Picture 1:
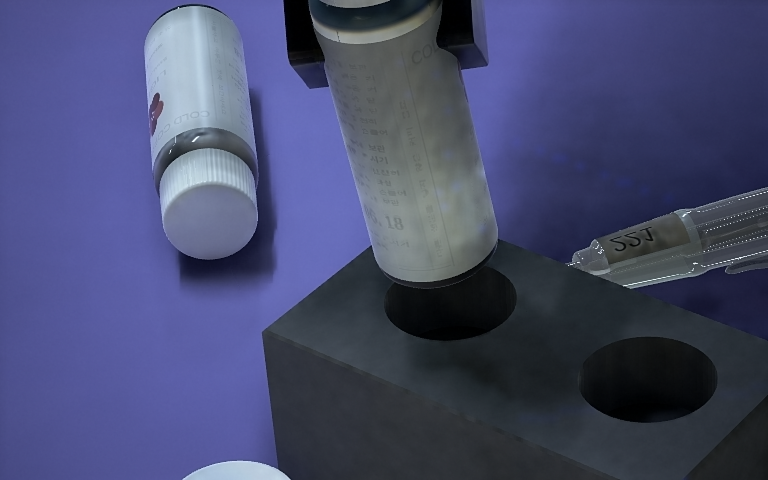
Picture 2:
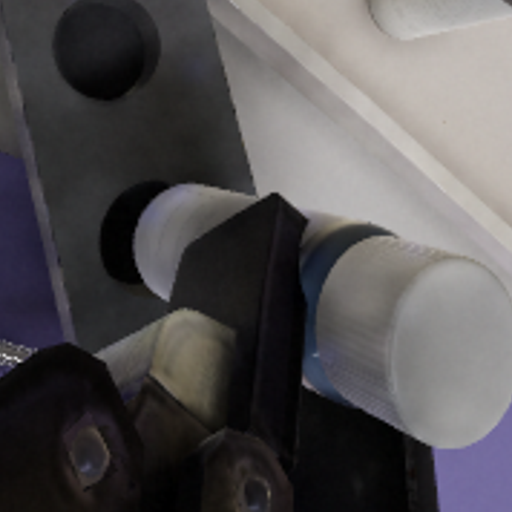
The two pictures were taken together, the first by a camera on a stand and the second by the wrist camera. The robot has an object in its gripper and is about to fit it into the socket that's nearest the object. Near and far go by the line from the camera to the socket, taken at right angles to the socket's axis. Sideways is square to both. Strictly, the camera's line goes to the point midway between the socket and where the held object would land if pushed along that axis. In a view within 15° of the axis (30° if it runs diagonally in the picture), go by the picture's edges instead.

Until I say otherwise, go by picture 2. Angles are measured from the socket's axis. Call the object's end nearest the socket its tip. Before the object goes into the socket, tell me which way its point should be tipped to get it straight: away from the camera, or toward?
Away
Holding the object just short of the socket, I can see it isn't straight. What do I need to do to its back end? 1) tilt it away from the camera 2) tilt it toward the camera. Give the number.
2
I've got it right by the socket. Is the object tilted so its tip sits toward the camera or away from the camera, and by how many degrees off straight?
Tip toward the camera, 8°
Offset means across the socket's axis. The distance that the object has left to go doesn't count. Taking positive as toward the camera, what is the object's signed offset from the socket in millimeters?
-1.9 mm
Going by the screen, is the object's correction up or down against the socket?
The correction is down on the screen.
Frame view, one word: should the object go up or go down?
down
